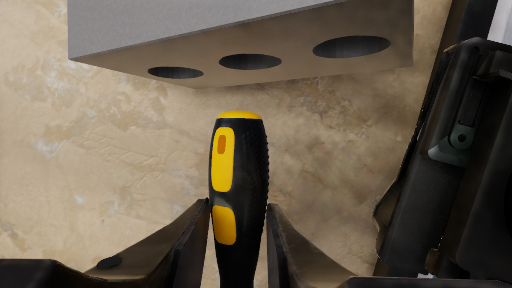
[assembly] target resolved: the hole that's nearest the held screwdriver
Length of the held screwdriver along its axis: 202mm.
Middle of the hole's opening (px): (250, 62)
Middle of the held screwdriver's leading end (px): (239, 110)
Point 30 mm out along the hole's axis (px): (250, 122)
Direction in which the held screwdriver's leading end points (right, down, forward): [0.02, -1.00, -0.03]
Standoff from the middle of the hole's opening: 24.8 mm
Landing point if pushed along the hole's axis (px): (239, 58)
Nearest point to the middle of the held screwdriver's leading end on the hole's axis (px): (250, 112)
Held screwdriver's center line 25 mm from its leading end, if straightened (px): (239, 163)

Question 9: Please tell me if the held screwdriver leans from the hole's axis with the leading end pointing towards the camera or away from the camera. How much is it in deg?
1° towards

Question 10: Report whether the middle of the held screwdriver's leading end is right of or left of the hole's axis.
Left

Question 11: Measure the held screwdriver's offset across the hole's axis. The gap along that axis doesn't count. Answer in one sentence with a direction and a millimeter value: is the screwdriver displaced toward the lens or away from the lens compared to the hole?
It is displaced 7.7 mm toward the lens.

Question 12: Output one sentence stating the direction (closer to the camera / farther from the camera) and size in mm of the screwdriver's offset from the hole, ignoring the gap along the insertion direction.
The screwdriver is 7.7 mm closer to the camera.
